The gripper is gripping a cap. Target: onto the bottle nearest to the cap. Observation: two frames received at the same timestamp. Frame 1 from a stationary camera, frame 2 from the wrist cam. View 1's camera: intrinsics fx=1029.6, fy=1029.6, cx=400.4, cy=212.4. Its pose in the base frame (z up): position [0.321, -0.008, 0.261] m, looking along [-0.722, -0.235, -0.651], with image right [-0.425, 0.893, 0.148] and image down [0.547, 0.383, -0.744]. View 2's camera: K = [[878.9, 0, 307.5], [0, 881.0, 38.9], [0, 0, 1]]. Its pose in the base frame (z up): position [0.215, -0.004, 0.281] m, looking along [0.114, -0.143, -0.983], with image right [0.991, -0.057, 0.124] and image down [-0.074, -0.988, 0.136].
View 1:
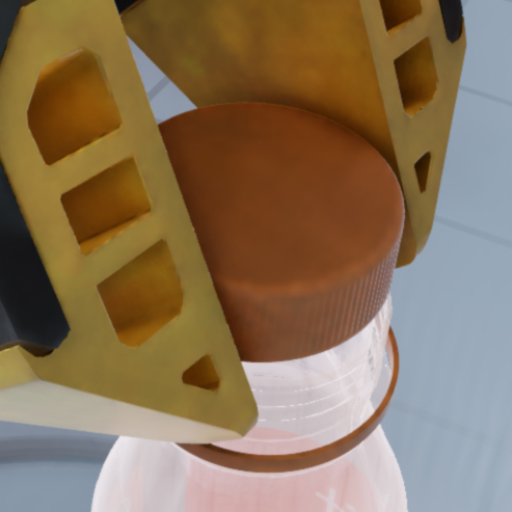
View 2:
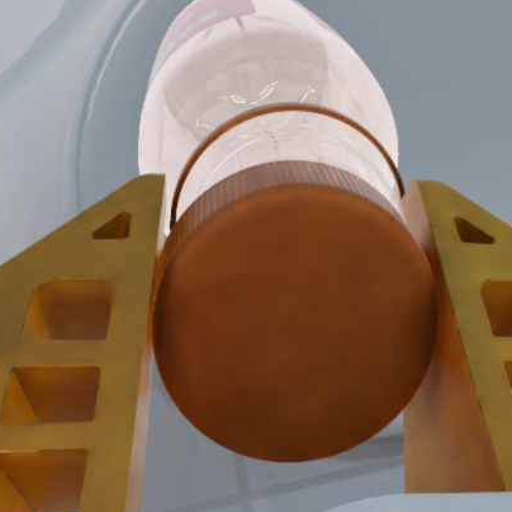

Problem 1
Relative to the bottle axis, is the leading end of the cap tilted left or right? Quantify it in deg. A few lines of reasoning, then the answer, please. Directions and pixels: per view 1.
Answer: Leading end at (255, 254)
10 mm back along its center line: (261, 203)
If it were straight, that would be at (259, 203)
The difference has a component of 1.6 px right
At about 7.24 px/mm, that's 1.6 / 7.24 = 0.2 mm
Its back end leans asin(0.2 / 10) = 1° that way, so its leading end points left
So: left, 1°

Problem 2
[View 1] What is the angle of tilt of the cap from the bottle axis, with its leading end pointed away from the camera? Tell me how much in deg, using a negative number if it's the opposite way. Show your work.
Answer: Leading end at (255, 254)
10 mm back along its center line: (261, 203)
If it were straight, that would be at (259, 203)
The difference has a component of 0.7 px towards the camera
At about 4.72 px/mm, that's 0.7 / 4.72 = 0.1 mm
Its back end leans asin(0.1 / 10) = 1° that way, so its leading end points away from the camera
So: 1

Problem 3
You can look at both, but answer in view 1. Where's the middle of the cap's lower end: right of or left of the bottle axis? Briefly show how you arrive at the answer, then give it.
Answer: Leading end at (255, 254), bottle at (274, 292)
Gap along the axis ≈ 3.4 mm
Pushed straight on, it lands at (254, 270)
Its miss has a component of 22.1 px left
Scale that way ≈ 6.88 px/mm
Offset = 22.1 / 6.88 = 3.2 mm
So: left

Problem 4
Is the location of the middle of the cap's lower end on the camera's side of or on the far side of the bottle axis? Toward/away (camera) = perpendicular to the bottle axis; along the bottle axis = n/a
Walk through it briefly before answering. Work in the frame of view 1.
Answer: View 1: leading end at (255, 254), bottle at (274, 292)
View 2: leading end at (289, 290), bottle at (299, 250)
Let g be the gap along the axis, d the offset away from view 1's camera, and s the offset to the right in view 1
s ≈ -3.2 mm
In view 1 it looks 5.3 mm out along the axis: 0.69 g + 0.72 d + 0.01 s = 5.3
In view 2 it looks -3.2 mm across the axis (right is positive): -0.97 d - 0.25 s = -3.2
Solving: g = 3.4 mm, d = 4.1 mm
So: far side
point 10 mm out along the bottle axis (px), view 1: (279, 243)
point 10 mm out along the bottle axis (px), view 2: (307, 276)
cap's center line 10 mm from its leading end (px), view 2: (296, 318)
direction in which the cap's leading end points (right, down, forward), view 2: [-0.13, -0.11, 0.99]
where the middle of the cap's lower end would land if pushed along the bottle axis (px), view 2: (287, 281)

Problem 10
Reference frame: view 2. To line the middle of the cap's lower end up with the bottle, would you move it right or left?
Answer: right

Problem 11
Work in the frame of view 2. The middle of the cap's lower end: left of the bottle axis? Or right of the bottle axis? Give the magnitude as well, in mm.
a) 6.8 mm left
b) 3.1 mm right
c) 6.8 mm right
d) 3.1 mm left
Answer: d
